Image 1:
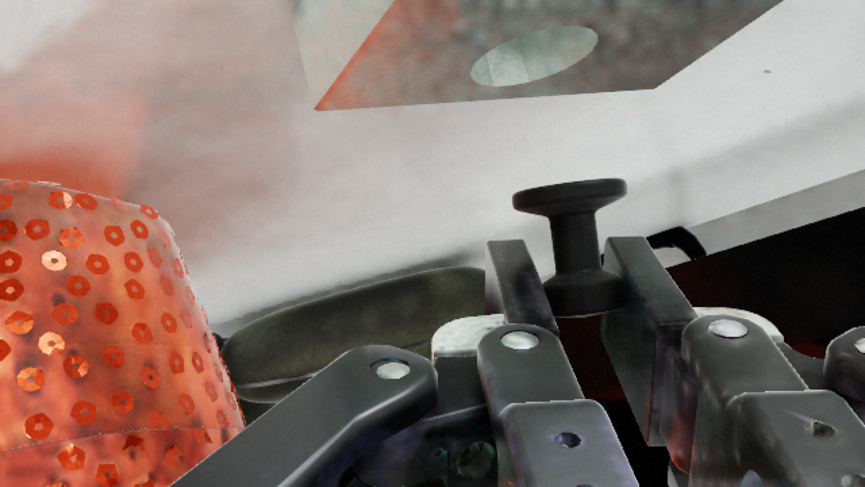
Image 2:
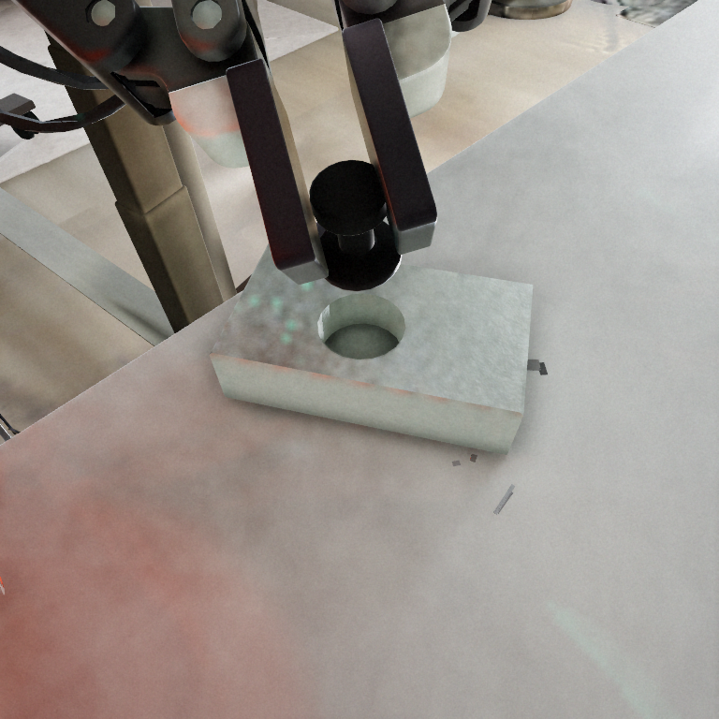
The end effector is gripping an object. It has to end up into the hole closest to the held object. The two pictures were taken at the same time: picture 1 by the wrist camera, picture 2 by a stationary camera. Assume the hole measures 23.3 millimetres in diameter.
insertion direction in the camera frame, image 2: [0.01, 0.62, 0.79]
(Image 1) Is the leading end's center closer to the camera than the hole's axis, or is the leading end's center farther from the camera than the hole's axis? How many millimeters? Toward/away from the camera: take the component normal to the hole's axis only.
farther, 0.3 mm
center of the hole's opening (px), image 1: (534, 57)
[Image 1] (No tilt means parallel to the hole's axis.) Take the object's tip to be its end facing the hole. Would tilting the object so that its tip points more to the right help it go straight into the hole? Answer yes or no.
no
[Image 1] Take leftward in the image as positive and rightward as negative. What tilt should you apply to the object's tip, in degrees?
9°
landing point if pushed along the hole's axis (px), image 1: (531, 59)
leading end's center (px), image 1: (568, 185)
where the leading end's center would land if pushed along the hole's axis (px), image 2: (360, 326)
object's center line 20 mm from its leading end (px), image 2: (349, 195)
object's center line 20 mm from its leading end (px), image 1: (582, 300)
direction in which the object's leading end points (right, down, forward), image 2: [0.09, 0.45, 0.89]
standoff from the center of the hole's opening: 24.1 mm
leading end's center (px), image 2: (359, 257)
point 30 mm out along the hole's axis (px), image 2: (360, 235)
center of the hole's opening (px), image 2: (361, 324)
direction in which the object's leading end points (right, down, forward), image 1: [-0.12, -0.99, 0.02]
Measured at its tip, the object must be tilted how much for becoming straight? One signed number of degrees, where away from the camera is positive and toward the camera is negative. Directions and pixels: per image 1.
+9°
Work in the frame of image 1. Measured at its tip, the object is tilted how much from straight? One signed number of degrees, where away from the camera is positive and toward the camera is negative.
-9°
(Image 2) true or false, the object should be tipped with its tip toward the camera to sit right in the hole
true
